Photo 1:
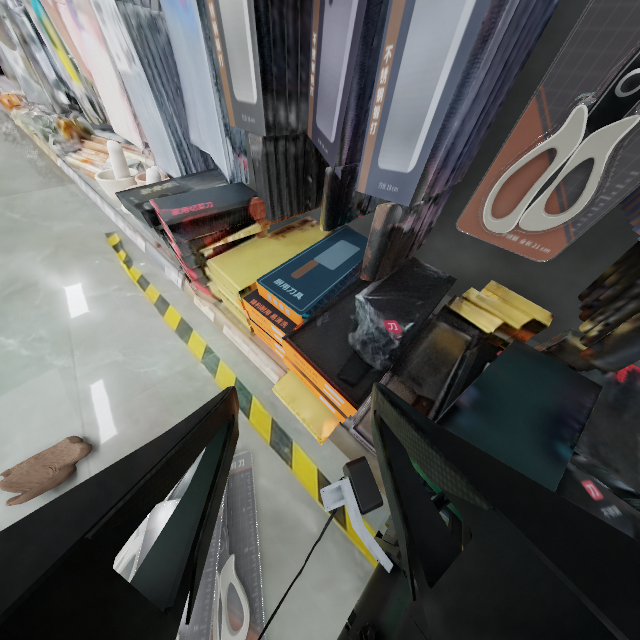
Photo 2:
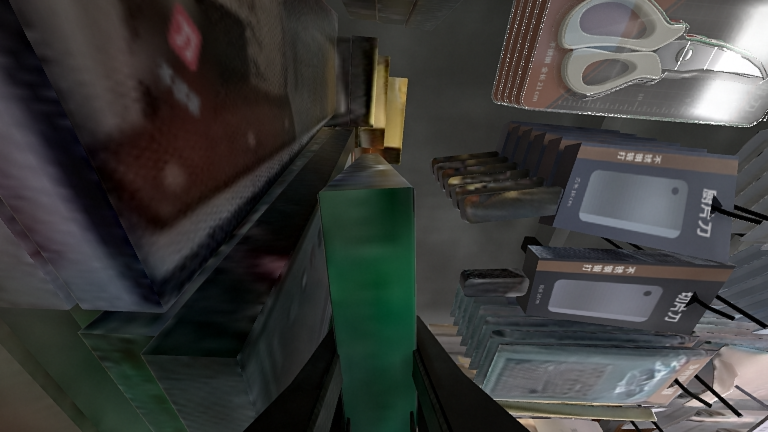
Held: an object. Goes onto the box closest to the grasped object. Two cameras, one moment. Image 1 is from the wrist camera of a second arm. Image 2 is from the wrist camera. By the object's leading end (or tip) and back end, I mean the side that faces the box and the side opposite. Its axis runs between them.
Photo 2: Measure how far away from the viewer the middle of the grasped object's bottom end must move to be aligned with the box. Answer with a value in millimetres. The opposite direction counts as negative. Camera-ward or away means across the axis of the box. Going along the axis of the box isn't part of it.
2

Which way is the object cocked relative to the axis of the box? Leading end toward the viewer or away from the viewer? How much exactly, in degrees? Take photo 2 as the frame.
away, 1°

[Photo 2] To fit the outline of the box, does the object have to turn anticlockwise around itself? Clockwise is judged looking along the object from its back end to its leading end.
yes

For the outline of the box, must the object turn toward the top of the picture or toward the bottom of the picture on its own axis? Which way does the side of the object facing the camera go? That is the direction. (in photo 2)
down

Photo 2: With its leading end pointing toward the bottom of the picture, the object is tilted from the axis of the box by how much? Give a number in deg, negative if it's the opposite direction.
7

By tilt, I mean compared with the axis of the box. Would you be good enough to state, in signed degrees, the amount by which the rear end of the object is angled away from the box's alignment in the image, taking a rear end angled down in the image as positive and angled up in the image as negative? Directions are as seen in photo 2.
-7°
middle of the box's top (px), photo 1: [496, 422]
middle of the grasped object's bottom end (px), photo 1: [505, 420]
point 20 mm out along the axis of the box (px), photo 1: [507, 420]
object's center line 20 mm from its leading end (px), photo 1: [516, 415]
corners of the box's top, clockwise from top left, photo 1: [484, 337], [553, 376], [519, 588], [416, 489]
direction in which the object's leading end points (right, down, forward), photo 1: [-0.01, 0.69, 0.73]
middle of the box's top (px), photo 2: [338, 228]
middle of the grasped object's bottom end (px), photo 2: [360, 229]
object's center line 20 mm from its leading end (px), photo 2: [384, 228]
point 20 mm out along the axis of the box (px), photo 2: [362, 230]
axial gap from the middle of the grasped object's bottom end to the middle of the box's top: 18 mm
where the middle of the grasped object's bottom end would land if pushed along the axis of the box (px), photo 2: [338, 228]
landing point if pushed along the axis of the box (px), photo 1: [495, 423]

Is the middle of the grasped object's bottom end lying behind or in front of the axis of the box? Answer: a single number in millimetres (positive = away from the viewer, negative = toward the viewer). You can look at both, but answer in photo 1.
-2
